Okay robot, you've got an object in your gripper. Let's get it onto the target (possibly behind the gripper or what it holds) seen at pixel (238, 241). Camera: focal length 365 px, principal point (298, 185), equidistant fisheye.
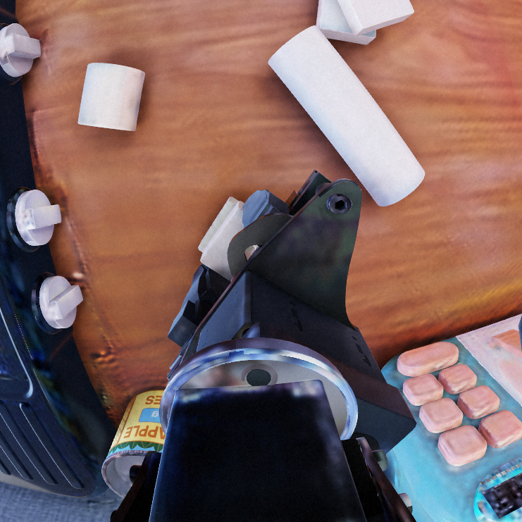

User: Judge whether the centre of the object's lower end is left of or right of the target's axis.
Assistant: right
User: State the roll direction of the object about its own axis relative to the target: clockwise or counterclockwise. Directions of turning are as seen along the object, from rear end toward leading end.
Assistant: clockwise
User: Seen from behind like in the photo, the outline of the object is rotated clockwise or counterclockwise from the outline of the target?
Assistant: clockwise
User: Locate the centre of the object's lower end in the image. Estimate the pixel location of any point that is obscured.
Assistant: (245, 242)
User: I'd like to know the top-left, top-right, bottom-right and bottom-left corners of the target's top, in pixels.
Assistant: (228, 199), (280, 233), (247, 281), (196, 249)
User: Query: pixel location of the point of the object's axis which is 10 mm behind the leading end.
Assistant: (245, 249)
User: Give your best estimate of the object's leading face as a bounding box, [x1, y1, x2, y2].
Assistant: [202, 199, 289, 282]
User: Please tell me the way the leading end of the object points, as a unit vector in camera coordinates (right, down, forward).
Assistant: [-0.13, -0.18, 0.98]
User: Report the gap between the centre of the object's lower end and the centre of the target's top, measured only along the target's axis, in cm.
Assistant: 0.2 cm
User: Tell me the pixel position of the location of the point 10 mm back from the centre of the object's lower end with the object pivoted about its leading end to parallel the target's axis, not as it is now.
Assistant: (245, 248)
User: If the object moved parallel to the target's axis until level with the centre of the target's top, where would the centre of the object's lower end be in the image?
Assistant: (246, 241)
